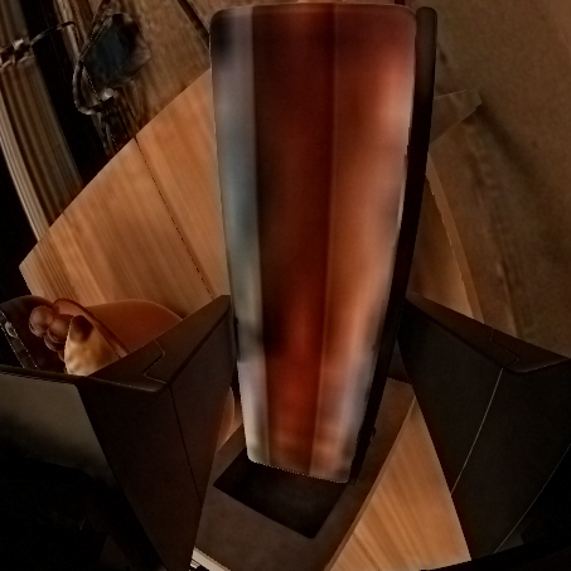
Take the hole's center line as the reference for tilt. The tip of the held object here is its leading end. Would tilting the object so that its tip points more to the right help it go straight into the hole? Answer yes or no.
yes

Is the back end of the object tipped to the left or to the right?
right

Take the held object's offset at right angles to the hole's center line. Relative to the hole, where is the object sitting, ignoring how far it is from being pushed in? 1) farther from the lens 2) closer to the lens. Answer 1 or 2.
1

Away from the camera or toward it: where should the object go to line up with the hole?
Toward it

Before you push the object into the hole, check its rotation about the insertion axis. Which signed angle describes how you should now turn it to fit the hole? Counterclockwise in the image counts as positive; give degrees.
-14°

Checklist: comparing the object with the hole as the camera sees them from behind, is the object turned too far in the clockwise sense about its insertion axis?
No

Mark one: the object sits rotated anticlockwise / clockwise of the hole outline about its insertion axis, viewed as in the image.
anticlockwise

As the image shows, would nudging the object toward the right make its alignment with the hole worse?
Yes
